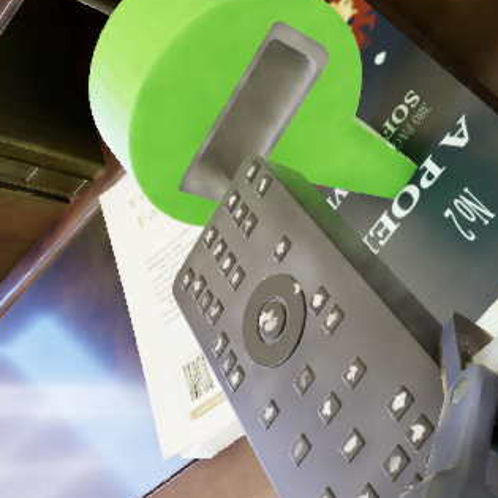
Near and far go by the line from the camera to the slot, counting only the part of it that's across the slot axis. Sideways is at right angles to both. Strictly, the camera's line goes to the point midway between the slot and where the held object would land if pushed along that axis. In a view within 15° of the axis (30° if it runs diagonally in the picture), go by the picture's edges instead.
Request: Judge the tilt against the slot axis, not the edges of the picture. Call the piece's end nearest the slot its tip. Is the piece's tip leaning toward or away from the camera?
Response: It's leaning away from the camera.
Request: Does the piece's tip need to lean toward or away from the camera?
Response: It needs to lean toward the camera.
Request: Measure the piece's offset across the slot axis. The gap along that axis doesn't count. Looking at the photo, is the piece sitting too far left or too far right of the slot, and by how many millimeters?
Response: Too far left, 31.6 mm
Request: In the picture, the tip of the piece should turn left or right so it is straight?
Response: left
